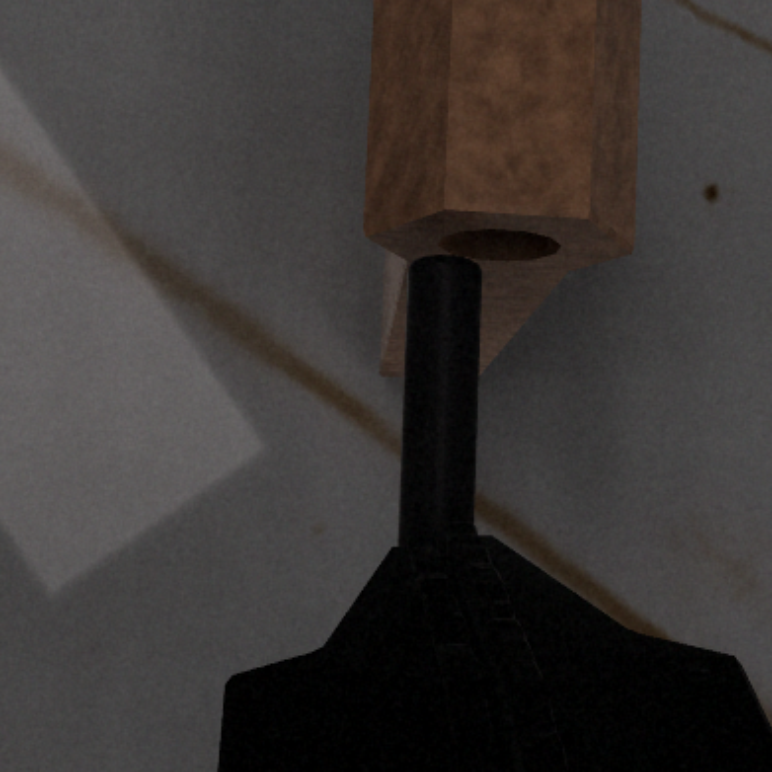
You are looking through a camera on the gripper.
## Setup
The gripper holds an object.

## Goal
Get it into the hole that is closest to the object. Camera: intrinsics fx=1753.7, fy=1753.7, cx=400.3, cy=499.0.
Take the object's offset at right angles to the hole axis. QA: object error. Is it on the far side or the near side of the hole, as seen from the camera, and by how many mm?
Near side, 3.1 mm
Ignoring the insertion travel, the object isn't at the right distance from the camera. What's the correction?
Move it farther from the camera.
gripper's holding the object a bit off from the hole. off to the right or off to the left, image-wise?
to the left
